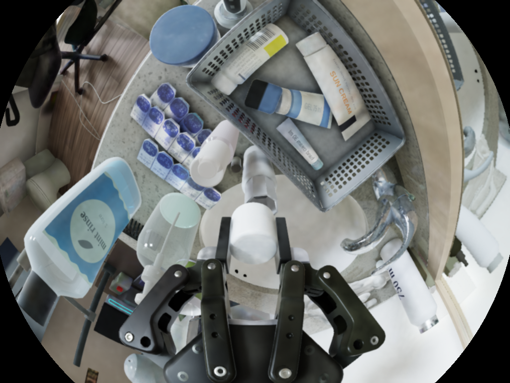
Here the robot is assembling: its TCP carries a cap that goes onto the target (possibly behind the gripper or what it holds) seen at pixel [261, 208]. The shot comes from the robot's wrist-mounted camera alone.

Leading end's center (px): [252, 219]
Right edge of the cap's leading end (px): [273, 218]
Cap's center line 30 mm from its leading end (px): [253, 246]
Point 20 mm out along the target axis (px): [262, 225]
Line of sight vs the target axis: 37°
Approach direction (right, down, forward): [-0.02, -0.53, 0.85]
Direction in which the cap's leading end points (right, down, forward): [-0.03, -0.48, 0.88]
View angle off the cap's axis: 37°
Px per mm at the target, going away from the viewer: 1.0
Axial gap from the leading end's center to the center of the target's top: 6.8 mm
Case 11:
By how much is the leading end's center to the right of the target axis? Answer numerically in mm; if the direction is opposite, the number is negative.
-7.5
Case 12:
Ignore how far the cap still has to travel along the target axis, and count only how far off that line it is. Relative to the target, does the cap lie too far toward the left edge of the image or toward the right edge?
It lies too far toward the left edge.
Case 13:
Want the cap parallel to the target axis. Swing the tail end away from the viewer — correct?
Yes
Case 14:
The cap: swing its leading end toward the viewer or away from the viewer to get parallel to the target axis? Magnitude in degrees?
Toward, 3°
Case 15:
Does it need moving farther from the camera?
No.
